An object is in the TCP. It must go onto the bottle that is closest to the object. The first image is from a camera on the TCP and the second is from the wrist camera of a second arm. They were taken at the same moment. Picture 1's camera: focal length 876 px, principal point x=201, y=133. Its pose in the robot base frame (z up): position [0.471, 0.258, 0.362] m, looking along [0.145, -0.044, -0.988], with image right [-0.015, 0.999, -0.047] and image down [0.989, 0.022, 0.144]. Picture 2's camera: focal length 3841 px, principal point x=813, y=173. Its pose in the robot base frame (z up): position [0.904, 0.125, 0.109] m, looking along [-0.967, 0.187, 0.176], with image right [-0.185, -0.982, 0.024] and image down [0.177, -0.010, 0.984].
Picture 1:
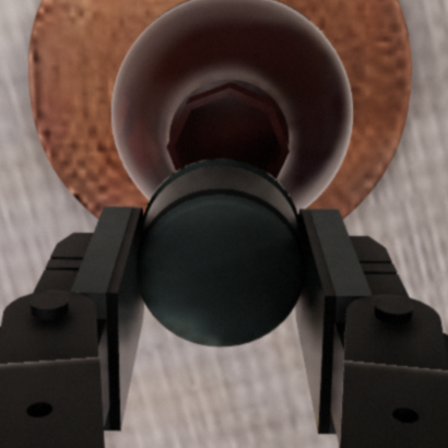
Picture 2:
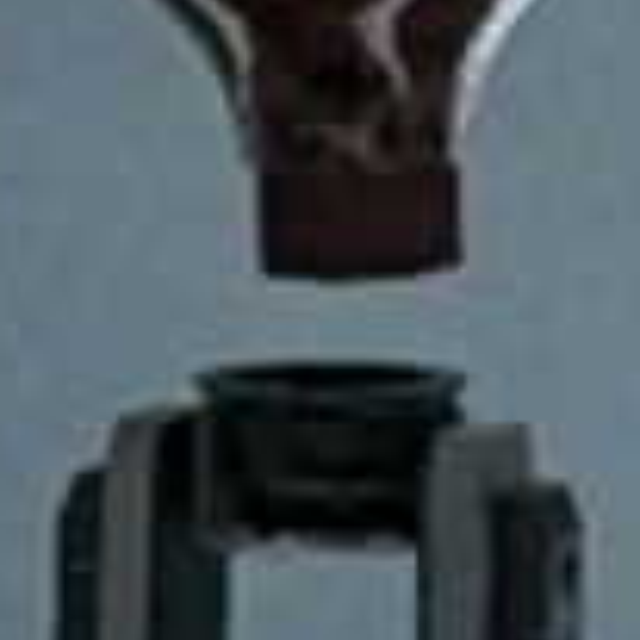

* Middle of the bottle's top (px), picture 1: x=227, y=148
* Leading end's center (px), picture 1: x=220, y=234
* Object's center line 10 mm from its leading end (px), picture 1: x=220, y=255
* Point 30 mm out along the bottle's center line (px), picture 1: x=224, y=178
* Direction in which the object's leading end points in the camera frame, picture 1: [0.03, -0.26, 0.97]
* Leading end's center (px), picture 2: x=330, y=376
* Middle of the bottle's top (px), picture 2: x=360, y=264
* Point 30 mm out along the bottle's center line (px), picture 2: x=372, y=522
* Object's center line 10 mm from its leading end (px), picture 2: x=330, y=467
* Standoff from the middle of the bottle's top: 9.4 mm
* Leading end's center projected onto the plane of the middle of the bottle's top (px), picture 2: x=326, y=291
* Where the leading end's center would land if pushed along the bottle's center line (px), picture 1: x=222, y=222

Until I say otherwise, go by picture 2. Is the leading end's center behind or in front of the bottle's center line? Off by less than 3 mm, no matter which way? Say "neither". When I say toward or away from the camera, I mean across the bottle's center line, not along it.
In front

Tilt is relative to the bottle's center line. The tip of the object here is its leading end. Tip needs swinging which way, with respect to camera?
Toward the camera.

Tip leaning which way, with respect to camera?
Away from the camera.

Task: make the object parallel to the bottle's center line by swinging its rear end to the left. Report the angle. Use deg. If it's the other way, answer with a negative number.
-3

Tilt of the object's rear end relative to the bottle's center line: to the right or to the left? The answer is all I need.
Left

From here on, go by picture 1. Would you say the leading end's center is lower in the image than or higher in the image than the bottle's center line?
Lower

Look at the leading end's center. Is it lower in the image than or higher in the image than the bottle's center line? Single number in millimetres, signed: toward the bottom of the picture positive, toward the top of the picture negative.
14.7
